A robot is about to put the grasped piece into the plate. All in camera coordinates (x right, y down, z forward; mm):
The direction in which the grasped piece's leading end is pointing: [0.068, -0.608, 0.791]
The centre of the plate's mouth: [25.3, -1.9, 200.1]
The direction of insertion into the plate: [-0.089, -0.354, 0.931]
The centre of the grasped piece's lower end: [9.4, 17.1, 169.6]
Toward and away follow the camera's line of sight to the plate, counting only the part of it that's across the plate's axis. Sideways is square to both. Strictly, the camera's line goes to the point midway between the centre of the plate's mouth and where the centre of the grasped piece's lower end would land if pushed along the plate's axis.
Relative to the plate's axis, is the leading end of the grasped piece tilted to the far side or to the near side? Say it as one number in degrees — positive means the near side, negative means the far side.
12

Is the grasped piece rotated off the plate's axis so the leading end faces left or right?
Right

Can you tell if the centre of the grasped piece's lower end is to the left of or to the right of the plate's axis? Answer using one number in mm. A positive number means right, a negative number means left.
-20.1
